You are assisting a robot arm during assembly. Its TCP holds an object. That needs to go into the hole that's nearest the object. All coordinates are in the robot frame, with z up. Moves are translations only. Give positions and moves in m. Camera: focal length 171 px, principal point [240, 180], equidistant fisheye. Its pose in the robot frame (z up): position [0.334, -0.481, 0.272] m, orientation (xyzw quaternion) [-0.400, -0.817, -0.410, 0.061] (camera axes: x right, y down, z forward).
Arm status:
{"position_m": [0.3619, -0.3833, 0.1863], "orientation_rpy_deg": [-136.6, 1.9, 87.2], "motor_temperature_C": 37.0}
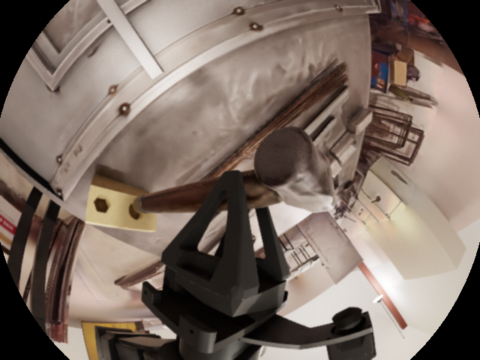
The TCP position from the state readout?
[0.3619, -0.3833, 0.1863]

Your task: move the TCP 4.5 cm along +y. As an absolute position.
[0.3619, -0.3383, 0.1863]
